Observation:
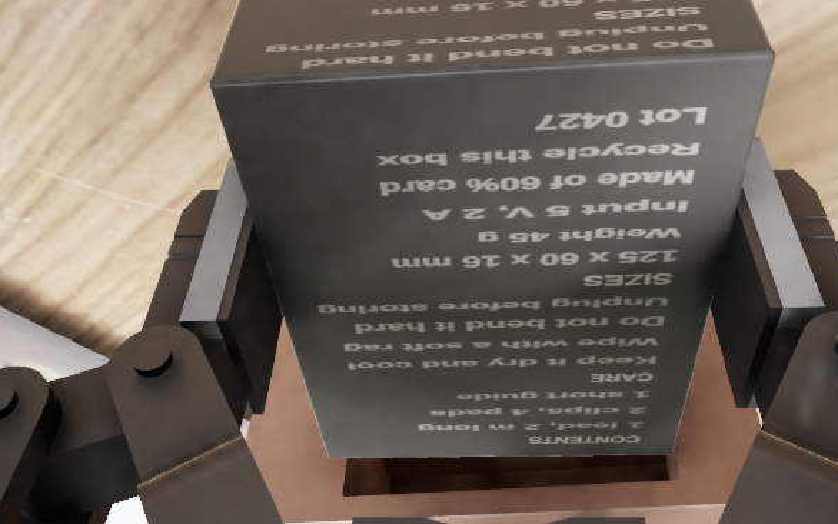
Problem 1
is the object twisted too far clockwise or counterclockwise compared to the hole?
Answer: counterclockwise

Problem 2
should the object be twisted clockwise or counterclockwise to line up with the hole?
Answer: clockwise

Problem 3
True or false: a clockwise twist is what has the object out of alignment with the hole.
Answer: False

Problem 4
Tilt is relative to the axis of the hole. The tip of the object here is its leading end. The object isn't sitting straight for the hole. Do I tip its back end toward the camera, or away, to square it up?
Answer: Away

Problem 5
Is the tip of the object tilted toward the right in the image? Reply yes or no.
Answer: no
